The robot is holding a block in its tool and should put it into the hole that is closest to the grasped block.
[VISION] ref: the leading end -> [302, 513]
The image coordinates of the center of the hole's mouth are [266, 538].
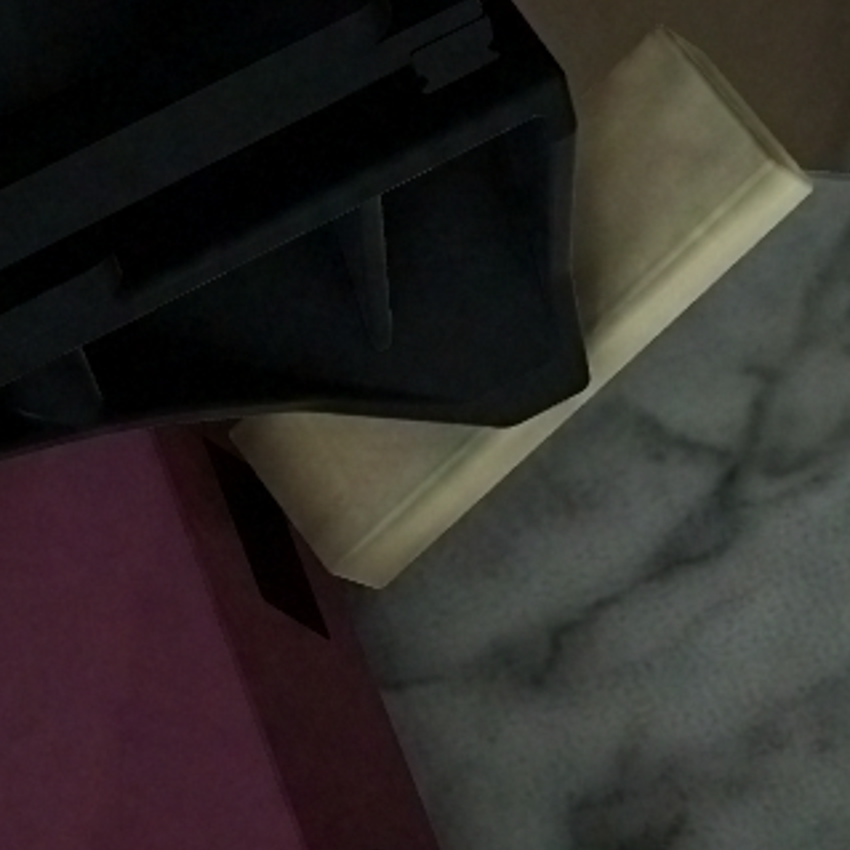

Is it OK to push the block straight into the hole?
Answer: No. Swing the block's back end 9° toward the bottom of the picture and 3° toward the viewer, pivoting on its leading end. Twist it 13° clockwise, as seen from its back end. Then push it straight in.
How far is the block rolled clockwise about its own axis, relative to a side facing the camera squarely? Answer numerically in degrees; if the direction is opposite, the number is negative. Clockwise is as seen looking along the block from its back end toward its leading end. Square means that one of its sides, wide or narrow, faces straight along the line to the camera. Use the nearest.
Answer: 26
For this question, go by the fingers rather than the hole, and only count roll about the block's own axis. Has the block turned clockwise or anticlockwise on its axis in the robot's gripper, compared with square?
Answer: Anticlockwise
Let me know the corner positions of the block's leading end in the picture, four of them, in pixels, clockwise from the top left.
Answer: [223, 432], [276, 452], [380, 593], [329, 577]
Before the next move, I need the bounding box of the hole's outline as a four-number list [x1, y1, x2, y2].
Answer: [200, 433, 332, 642]
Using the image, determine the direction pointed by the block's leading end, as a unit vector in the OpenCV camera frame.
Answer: [-0.72, 0.66, 0.22]
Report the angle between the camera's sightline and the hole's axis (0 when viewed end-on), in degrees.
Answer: 71
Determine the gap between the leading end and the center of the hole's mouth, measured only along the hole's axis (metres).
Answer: 0.006
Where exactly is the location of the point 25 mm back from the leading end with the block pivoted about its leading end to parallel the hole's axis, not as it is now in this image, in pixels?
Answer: [461, 407]
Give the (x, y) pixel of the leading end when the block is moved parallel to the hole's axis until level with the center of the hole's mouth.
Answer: [265, 537]
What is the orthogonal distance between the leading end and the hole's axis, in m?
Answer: 0.000
